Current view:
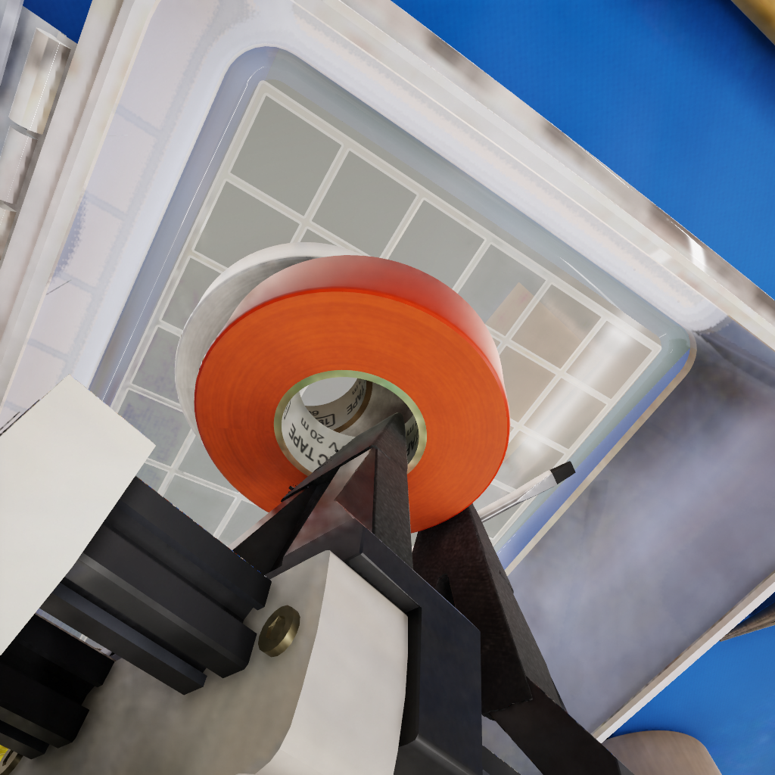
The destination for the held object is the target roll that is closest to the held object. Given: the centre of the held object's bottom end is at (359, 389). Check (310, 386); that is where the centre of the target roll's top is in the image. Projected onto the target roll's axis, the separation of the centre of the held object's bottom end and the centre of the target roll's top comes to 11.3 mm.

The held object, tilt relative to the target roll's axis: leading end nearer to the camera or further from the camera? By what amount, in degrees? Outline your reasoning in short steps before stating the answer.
Leading end at (359, 389)
10 mm back along its center line: (354, 412)
If it were straight, that would be at (362, 408)
The difference has a component of 4.5 px further from the camera
At about 3.52 px/mm, that's 4.5 / 3.52 = 1.3 mm
Its rear end leans asin(1.3 / 10) = 7° that way, so its leading end points nearer to the camera
So: nearer, 7 degrees
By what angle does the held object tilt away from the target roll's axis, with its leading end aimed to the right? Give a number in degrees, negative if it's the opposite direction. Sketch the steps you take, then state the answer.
Leading end at (359, 389)
10 mm back along its center line: (354, 412)
If it were straight, that would be at (362, 408)
The difference has a component of 7.9 px to the left
At about 4.03 px/mm, that's 7.9 / 4.03 = 2.0 mm
Its rear end leans asin(2.0 / 10) = 12° that way, so its leading end points to the right
So: 12
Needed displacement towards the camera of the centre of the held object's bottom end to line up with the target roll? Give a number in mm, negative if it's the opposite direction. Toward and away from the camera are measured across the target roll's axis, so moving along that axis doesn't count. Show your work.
Leading end at (359, 389), target roll at (310, 386)
Gap along the axis ≈ 11.3 mm
Pushed straight on, it lands at (356, 371)
Its miss has a component of 11.2 px nearer to the camera
Scale that way ≈ 3.18 px/mm
Offset = 11.2 / 3.18 = 3.5 mm
So: -3.5
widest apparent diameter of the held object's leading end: 285 px
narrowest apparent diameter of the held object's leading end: 233 px
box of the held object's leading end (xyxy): [220, 254, 502, 490]
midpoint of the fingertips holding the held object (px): (411, 462)
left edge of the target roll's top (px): (175, 395)
